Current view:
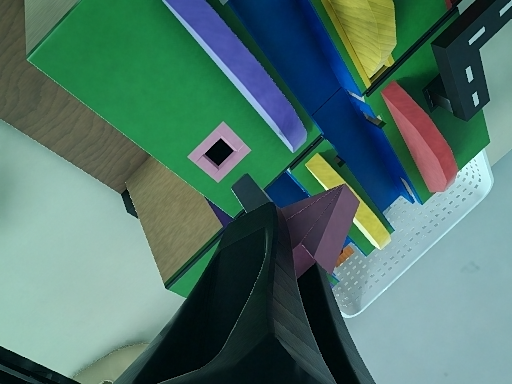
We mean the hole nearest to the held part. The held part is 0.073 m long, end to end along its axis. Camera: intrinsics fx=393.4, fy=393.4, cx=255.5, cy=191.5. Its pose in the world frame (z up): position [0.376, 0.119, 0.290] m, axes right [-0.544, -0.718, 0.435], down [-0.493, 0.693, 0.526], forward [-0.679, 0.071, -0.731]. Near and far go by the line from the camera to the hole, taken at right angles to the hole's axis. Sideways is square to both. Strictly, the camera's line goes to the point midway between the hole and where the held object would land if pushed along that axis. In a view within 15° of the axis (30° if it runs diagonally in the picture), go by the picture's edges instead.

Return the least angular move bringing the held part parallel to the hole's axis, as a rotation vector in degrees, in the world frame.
[-1, -14, 0]
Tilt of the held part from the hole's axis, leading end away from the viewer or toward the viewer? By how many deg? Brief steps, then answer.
If it were straight, the held part would be seen about 41° from end-on
It's seen about 27° from end-on
Its rear end leans 41 - 27 = 14° toward the viewer, so its leading end points away from the viewer
Answer: Away, 14 deg
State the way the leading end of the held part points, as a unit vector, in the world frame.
[-0.25, 0.01, -0.97]
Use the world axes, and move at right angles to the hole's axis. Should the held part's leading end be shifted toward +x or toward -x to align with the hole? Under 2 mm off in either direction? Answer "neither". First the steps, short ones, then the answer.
Move to the right ≈ 0.7 mm, along [-0.12, -0.99, 0.00]
Move away from the viewer ≈ -3.0 mm, along [-0.99, 0.12, 0.00]
x: 0.7 × -0.12 + -3.0 × -0.99 = 2.9 mm
Answer: +x
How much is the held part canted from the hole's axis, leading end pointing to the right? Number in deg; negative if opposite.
1
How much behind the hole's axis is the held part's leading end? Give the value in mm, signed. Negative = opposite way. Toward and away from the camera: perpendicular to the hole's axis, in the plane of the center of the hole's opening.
3.0
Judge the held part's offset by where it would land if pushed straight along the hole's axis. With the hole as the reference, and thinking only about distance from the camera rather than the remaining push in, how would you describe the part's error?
Further from the camera than the target
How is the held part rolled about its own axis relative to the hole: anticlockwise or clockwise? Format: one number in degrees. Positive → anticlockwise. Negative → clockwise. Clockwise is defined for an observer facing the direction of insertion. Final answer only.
-1
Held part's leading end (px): (243, 184)
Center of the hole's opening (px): (220, 153)
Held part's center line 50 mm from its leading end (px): (283, 238)
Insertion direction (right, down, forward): [-0.44, -0.53, 0.73]
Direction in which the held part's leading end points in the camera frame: [-0.30, -0.38, 0.88]
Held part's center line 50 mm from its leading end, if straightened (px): (301, 256)
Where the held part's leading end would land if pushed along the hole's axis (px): (222, 158)
